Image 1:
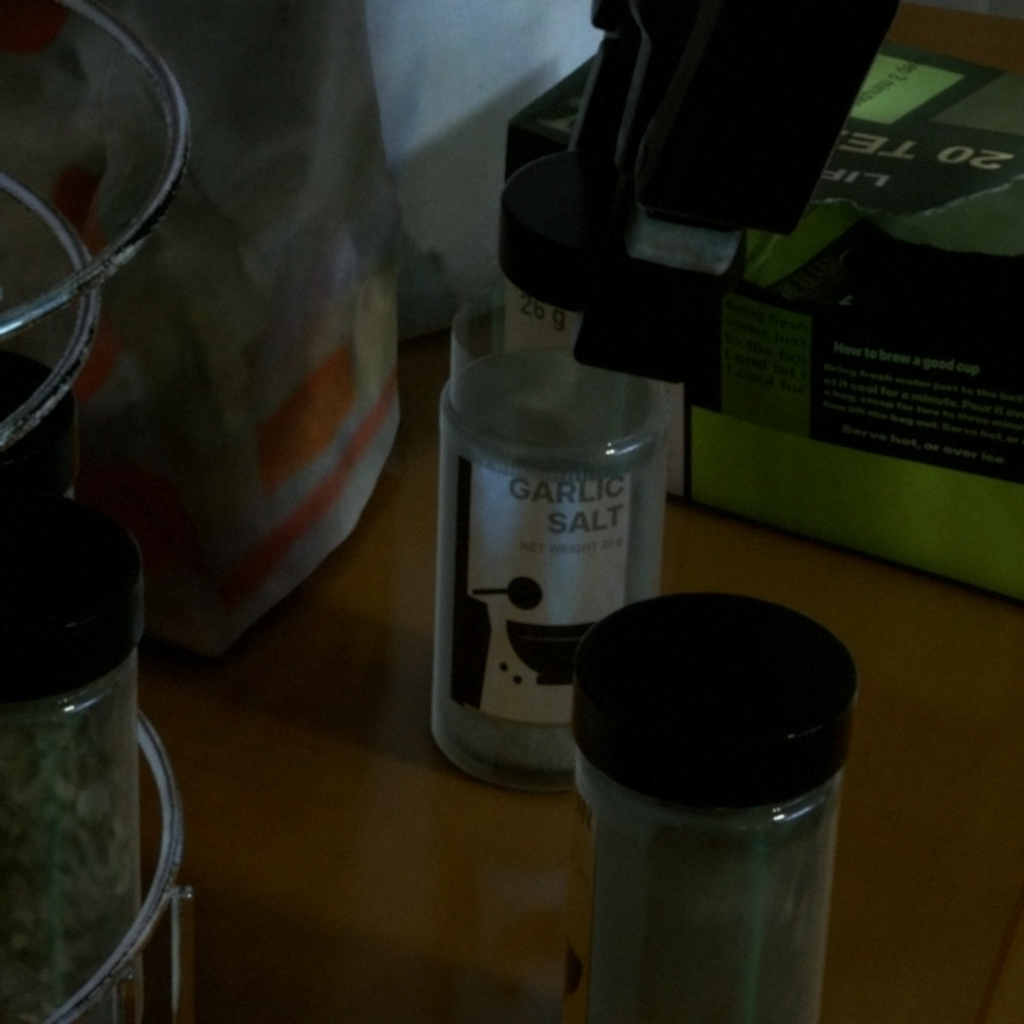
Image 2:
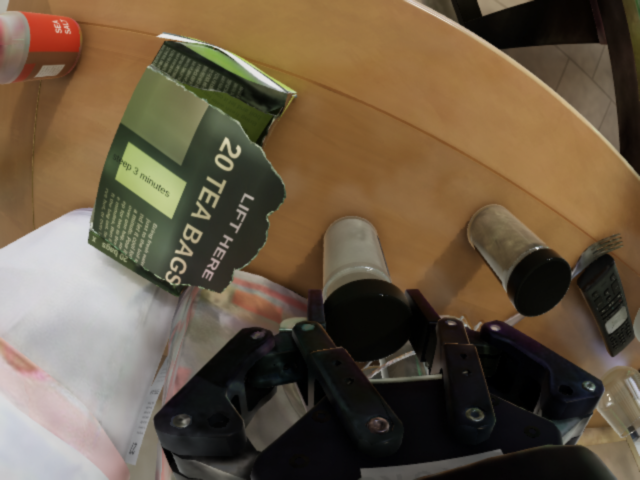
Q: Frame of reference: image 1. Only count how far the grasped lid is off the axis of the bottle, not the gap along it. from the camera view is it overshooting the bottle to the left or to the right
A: to the right
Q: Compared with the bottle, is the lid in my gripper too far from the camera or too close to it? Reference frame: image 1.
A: It's too far from the camera.
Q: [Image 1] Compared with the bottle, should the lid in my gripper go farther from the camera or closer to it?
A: It should go closer to the camera.
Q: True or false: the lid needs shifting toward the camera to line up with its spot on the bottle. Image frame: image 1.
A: True
